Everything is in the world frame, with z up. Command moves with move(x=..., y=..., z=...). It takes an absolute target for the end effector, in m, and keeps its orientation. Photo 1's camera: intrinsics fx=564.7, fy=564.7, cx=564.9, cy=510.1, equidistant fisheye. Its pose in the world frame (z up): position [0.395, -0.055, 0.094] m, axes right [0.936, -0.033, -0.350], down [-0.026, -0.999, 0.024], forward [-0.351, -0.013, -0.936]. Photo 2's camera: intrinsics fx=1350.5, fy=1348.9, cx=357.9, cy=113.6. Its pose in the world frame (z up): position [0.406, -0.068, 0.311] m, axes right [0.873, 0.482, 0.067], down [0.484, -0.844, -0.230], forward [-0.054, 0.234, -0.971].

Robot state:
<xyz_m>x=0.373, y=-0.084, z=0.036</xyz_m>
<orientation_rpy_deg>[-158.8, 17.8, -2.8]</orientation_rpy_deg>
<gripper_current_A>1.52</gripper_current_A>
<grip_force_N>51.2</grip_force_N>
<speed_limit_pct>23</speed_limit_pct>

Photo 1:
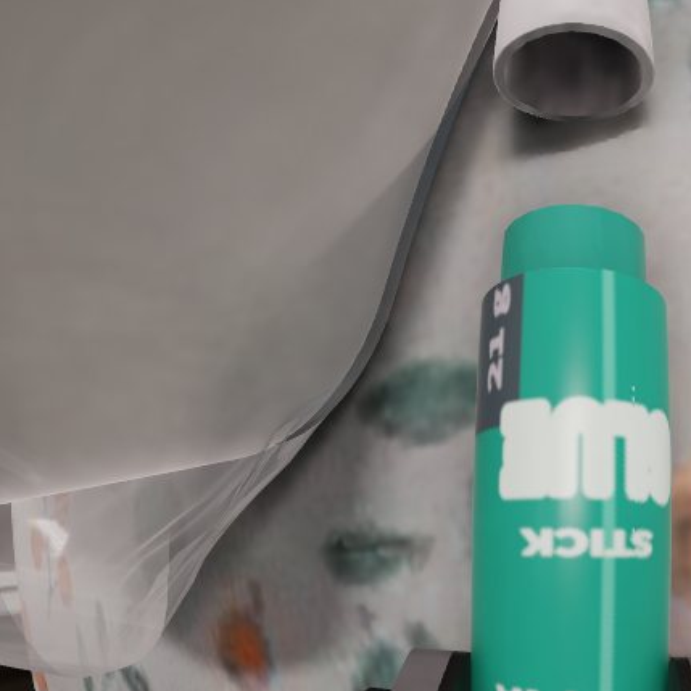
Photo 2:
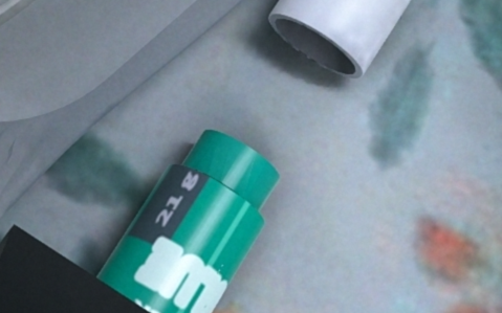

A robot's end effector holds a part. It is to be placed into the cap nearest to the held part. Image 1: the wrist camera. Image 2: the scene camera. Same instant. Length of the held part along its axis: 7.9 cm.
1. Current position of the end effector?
x=0.373, y=-0.084, z=0.036

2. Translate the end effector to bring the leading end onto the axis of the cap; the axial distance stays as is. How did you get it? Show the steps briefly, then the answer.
Now at x=0.373, y=-0.084, z=0.036
Move by x=0.001, y=0.000, z=0.003
x: 0.373 + 0.001 = 0.374
y: -0.084 + 0.000 = -0.084
z: 0.036 + 0.003 = 0.039
Final answer: move(x=0.374, y=-0.084, z=0.039)

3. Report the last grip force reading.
51.2 N
